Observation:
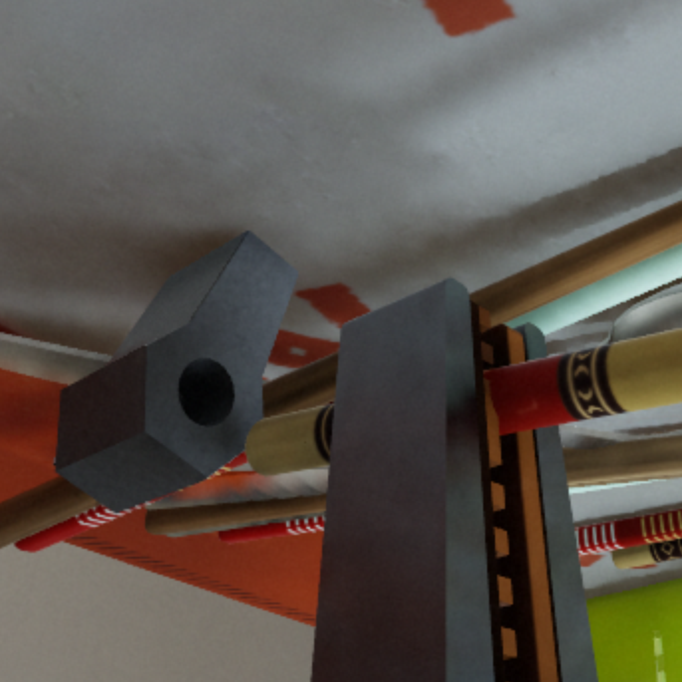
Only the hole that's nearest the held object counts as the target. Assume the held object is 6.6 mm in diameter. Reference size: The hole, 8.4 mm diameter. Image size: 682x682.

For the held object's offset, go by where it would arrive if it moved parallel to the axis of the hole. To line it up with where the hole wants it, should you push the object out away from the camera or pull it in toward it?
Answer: Pull in
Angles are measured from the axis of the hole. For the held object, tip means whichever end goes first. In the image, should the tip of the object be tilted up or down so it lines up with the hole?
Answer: down
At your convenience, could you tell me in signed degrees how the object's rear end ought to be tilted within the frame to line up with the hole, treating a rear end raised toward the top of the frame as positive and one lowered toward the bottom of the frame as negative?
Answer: +7°
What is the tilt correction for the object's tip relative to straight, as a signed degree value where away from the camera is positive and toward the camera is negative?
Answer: +3°
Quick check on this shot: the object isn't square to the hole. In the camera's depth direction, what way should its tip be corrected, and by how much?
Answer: Away from the camera, 3°
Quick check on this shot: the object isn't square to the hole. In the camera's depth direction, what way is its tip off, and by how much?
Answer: Toward the camera, 3°
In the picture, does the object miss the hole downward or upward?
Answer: It misses downward in the picture.
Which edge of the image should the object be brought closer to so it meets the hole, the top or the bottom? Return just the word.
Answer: top
